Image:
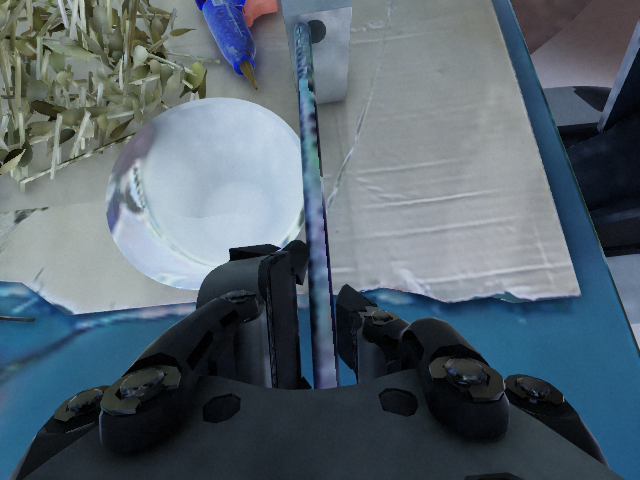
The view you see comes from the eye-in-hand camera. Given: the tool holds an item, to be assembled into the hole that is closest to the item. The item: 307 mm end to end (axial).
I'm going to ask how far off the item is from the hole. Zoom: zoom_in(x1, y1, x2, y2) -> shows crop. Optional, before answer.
zoom_in(270, 0, 370, 100)
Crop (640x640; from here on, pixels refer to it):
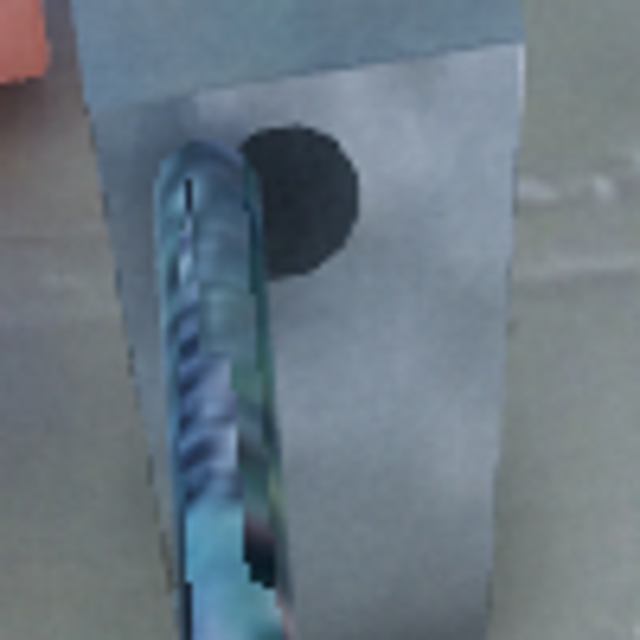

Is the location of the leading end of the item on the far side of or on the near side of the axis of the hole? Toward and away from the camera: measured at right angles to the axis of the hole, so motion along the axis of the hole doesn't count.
near side

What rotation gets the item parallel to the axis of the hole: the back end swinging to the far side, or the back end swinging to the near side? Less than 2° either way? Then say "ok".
far side

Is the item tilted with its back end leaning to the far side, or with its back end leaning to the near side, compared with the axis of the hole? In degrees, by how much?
near side, 3°

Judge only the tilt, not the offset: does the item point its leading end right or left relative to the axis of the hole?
right

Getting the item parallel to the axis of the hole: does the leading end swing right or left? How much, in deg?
left, 3°

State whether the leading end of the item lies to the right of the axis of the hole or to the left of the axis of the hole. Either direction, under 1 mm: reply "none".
left

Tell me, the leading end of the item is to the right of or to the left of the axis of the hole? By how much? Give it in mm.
left, 7.2 mm

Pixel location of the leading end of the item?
[207, 196]

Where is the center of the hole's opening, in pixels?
[284, 205]

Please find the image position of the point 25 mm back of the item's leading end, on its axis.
[221, 397]

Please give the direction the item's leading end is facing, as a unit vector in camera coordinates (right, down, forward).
[-0.07, -0.96, 0.28]

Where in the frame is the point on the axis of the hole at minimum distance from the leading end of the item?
[285, 211]

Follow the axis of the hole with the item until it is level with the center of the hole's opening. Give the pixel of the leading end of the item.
[206, 190]
